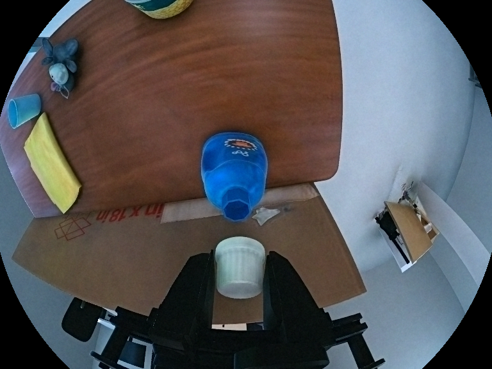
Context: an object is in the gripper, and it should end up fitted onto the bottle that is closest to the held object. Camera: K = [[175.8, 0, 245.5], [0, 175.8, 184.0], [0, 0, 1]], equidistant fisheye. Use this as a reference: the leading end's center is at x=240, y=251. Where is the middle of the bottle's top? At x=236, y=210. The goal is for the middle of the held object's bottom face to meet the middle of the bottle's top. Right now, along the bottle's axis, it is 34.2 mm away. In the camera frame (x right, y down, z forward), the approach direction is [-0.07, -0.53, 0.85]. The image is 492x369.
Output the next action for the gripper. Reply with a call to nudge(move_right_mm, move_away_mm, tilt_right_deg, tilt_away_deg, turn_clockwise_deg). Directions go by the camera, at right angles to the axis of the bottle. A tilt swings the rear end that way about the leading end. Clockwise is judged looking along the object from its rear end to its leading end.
nudge(-0.8, 0.5, 4, 0, 0)
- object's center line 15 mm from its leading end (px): x=239, y=275
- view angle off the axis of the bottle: 41°
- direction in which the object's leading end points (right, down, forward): [-0.01, -0.53, 0.85]
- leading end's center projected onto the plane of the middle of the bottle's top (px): x=237, y=210
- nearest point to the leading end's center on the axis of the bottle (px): x=238, y=251
